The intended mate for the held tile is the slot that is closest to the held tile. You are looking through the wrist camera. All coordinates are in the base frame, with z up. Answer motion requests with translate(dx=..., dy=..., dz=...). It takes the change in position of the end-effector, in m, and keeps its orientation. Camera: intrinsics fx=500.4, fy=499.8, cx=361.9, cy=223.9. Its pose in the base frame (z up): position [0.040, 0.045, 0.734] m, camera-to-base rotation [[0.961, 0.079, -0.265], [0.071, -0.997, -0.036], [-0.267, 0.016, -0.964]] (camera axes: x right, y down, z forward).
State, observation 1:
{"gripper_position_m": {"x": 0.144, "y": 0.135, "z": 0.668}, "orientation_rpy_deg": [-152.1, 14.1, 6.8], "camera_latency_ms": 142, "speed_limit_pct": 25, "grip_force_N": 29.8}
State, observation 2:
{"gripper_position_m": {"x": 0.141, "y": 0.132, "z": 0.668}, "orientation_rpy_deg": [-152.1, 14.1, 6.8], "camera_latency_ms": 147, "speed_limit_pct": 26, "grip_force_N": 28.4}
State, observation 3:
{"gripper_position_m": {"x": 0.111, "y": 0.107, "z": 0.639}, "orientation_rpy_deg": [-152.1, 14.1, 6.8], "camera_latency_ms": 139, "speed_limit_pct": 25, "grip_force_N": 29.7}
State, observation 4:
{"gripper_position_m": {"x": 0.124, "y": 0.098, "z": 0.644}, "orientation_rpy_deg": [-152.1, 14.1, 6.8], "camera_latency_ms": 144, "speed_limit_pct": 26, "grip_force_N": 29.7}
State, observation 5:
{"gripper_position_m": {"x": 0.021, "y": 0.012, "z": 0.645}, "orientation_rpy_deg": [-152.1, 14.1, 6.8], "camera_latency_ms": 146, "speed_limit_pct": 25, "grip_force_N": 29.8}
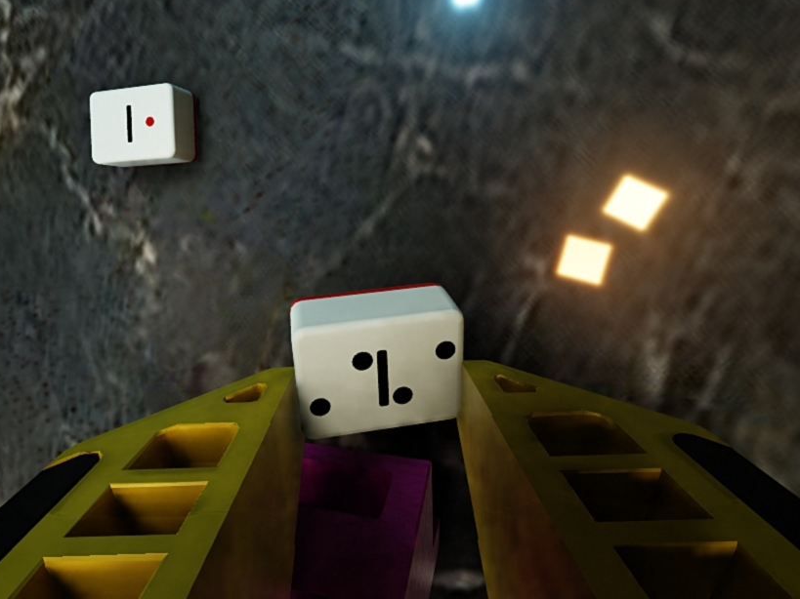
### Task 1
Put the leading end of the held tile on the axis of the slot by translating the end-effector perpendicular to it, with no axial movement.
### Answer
translate(dx=-0.016, dy=0.001, dz=-0.009)
